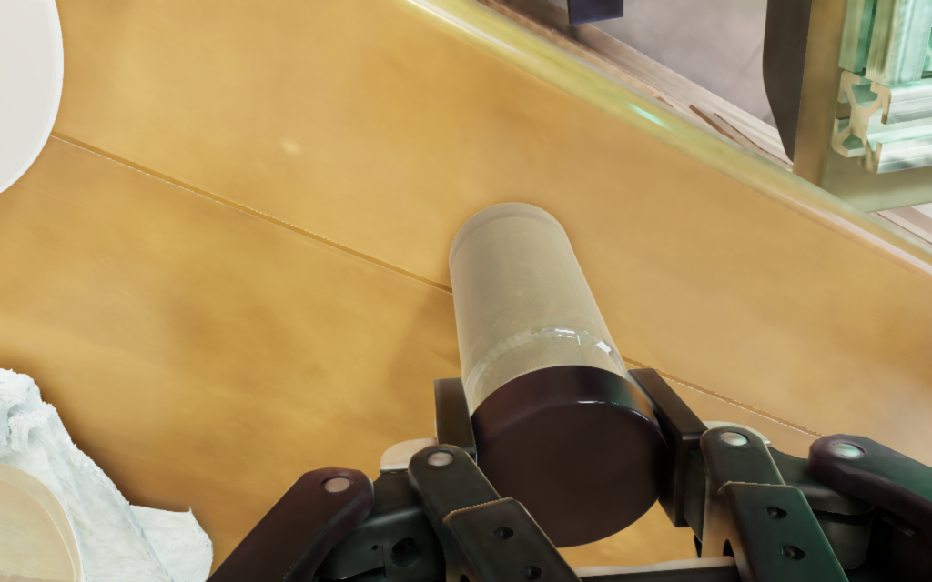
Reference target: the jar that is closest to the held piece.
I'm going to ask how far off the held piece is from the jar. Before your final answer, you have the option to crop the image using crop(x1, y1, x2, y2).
crop(460, 292, 750, 582)
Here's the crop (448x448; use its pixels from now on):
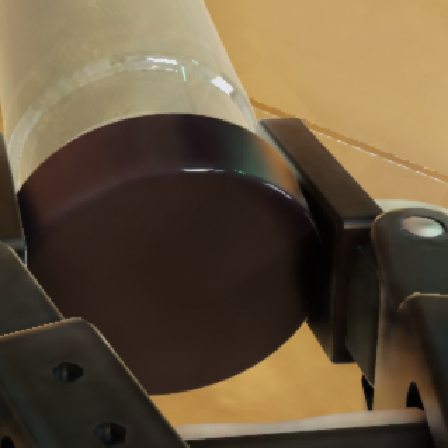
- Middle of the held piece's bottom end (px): [152, 231]
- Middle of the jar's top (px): [147, 209]
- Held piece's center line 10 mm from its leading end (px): [166, 282]
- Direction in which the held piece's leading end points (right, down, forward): [-0.08, -0.52, 0.85]
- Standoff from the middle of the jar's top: 7.3 mm
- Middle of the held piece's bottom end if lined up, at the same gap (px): [156, 243]
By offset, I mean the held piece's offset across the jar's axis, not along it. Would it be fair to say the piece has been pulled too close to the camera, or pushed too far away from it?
pulled
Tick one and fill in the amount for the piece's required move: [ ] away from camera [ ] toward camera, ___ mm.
Away from camera, 2.7 mm
